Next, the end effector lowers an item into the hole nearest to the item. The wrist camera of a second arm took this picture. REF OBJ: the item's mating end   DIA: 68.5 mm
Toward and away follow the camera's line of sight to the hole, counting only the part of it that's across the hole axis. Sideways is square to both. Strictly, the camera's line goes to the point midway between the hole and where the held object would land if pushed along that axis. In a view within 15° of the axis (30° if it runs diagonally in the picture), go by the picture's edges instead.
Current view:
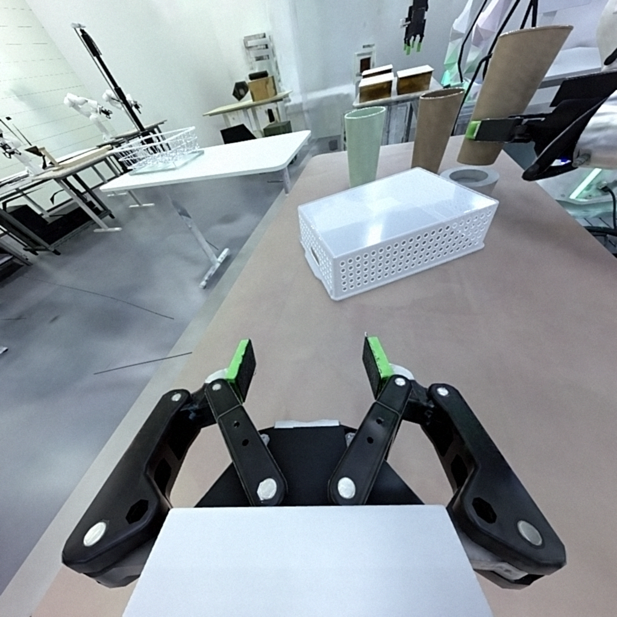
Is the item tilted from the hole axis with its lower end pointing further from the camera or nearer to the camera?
Nearer
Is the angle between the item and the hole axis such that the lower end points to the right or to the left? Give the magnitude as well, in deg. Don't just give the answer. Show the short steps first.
Lower end at (474, 162)
50 mm back along its center line: (489, 130)
If it were straight, that would be at (486, 131)
The difference has a component of 2.3 px to the right
At about 0.66 px/mm, that's 2.3 / 0.66 = 3.5 mm
Its rear end leans asin(3.5 / 50) = 4° that way, so its lower end points to the left
=> Left, 4°
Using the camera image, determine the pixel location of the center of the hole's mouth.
(468, 175)
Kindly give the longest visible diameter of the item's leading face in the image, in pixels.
37 px
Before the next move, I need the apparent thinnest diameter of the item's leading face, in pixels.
6 px
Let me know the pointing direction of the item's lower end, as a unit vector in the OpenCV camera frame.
[0.03, 0.70, 0.71]
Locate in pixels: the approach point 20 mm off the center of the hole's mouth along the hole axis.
(472, 164)
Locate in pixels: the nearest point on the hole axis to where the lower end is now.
(473, 162)
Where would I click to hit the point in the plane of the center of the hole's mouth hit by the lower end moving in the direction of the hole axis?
(469, 175)
